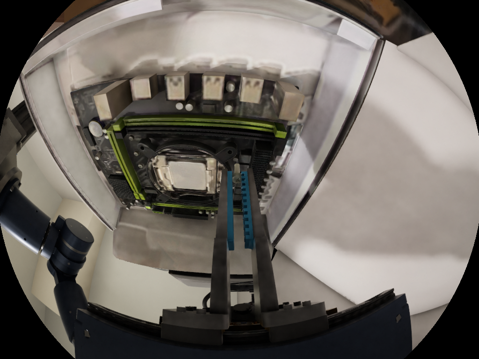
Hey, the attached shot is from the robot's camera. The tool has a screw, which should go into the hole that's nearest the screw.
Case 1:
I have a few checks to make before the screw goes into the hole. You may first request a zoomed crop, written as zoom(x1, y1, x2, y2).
zoom(170, 130, 270, 230)
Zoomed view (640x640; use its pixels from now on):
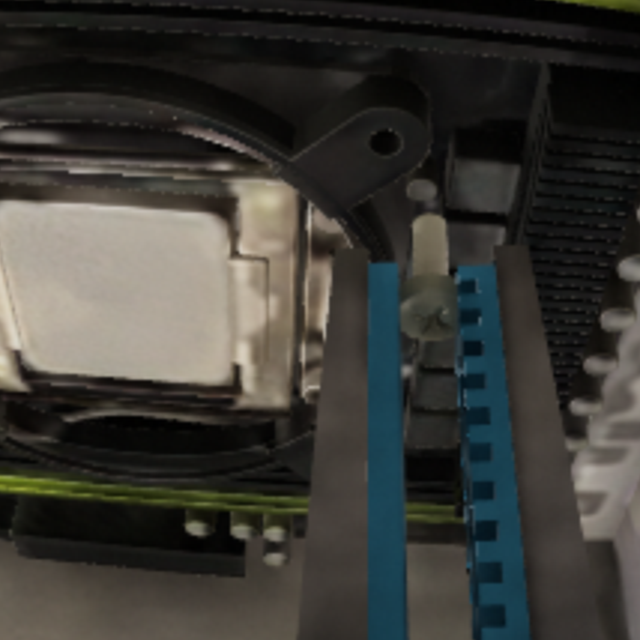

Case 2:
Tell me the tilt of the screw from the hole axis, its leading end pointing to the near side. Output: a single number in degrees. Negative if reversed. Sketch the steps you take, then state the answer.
Leading end at (429, 223)
10 mm back along its center line: (431, 285)
If it were straight, that would be at (430, 285)
The difference has a component of 0.4 px to the near side
At about 6.32 px/mm, that's 0.4 / 6.32 = 0.1 mm
Its tail end leans asin(0.1 / 10) = 1° that way, so its leading end points to the far side
Final answer: -1

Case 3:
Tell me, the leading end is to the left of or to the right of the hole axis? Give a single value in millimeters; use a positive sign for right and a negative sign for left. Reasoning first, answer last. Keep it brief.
Leading end at (429, 223), hole at (385, 143)
Gap along the axis ≈ 17.8 mm
Pushed straight in, it lands at (427, 130)
Its miss has a component of 42.1 px right
Scale that way ≈ 7.74 px/mm
Offset = 42.1 / 7.74 = 5.4 mm
Final answer: +5.4

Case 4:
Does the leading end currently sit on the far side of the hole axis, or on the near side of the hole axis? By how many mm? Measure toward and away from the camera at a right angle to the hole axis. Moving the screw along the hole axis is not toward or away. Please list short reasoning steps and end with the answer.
Leading end at (429, 223), hole at (385, 143)
Gap along the axis ≈ 17.8 mm
Pushed straight in, it lands at (427, 130)
Its miss has a component of 13.5 px to the near side
Scale that way ≈ 6.06 px/mm
Offset = 13.5 / 6.06 = 2.2 mm
Final answer: 2.2 mm to the near side
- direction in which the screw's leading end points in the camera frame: [-0.03, -0.74, 0.68]
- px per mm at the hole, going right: 7.7
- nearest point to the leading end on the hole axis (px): (382, 237)
